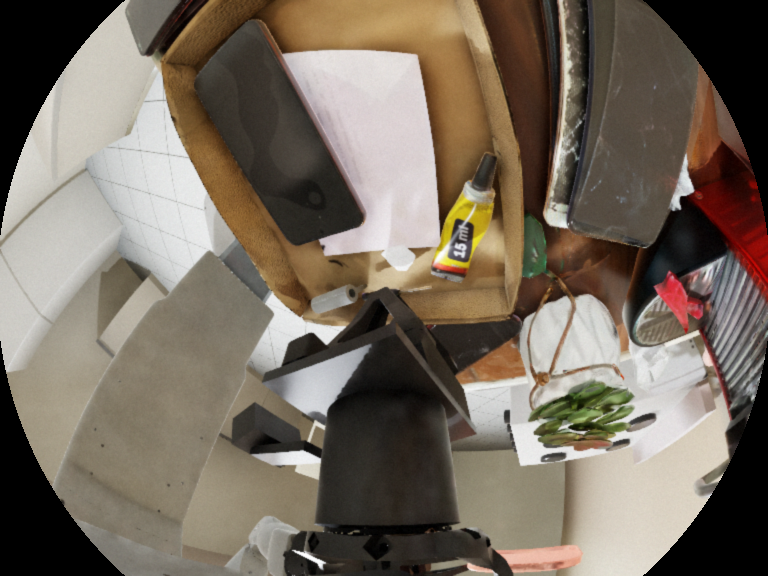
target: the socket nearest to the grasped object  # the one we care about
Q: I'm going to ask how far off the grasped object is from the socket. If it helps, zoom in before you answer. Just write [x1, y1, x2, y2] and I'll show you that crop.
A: [320, 260, 420, 360]
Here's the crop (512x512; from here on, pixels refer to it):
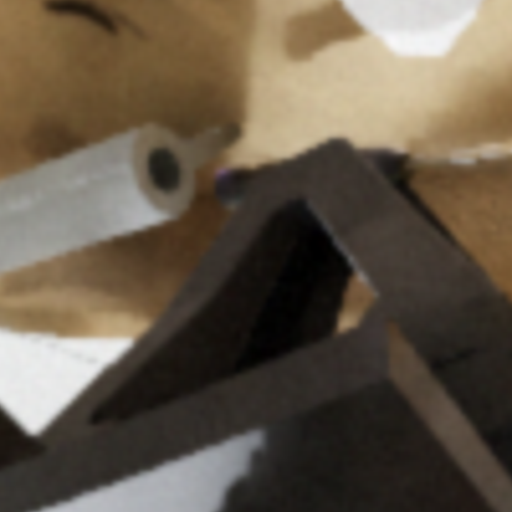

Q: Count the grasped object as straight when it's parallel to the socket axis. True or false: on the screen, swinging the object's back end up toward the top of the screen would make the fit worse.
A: False

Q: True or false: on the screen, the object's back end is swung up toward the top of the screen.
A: False

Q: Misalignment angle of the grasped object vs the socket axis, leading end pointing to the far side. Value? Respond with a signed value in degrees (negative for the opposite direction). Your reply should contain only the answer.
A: 5.7

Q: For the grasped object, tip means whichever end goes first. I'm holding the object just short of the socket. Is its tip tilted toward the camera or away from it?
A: Away from the camera.

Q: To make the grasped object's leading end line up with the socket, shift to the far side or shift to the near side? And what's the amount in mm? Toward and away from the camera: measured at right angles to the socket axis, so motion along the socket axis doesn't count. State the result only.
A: 6.9 mm to the near side

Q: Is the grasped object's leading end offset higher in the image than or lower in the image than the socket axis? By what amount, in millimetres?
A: 5.7 mm lower

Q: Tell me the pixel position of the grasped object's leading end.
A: (225, 188)

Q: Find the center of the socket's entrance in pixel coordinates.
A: (164, 169)

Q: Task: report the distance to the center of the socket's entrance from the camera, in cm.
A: 21.0 cm

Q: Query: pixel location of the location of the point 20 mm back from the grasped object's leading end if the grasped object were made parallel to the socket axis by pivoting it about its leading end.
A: (330, 154)

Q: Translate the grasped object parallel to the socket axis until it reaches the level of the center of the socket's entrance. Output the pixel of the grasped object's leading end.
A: (202, 196)

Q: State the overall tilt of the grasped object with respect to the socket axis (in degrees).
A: 9.7
